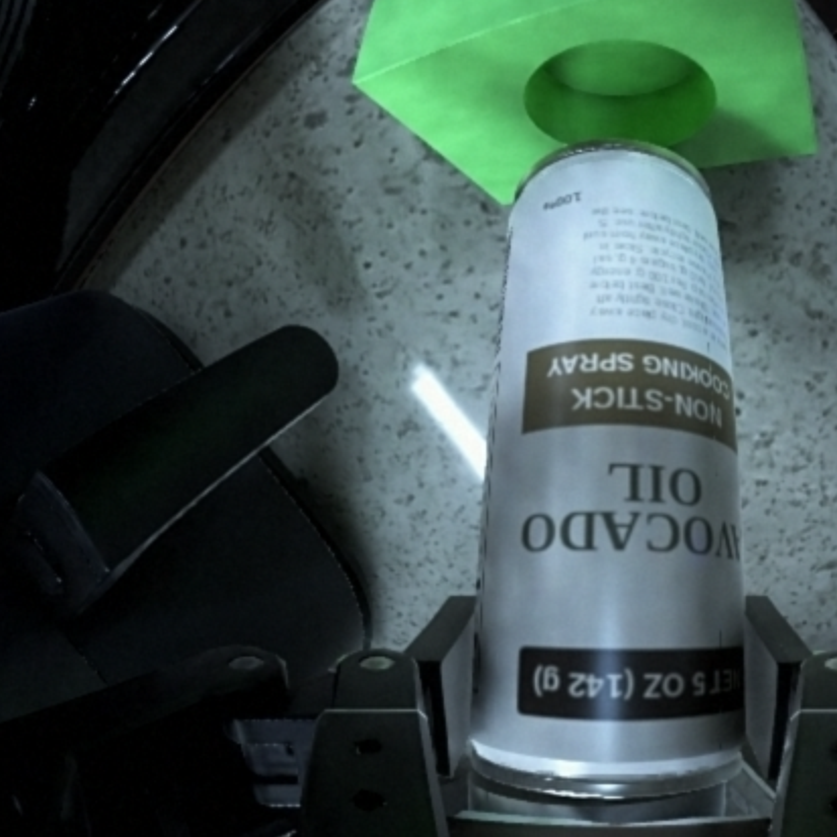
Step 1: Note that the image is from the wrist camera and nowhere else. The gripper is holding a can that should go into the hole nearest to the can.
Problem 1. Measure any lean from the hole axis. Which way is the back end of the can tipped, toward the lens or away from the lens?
Toward the lens

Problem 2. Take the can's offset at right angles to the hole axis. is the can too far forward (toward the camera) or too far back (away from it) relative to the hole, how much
too far back, 3 mm

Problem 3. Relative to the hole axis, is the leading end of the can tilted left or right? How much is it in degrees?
0.1° left
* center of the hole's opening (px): x=620, y=103
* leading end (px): x=612, y=209
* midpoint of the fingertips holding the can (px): x=608, y=639
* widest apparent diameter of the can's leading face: 198 px
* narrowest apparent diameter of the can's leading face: 128 px
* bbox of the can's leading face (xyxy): [513, 137, 711, 265]
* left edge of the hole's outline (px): x=524, y=105
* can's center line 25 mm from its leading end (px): x=612, y=289
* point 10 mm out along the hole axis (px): x=620, y=132
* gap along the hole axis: 32 mm
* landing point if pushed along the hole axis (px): x=612, y=108
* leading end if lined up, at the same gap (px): x=621, y=204
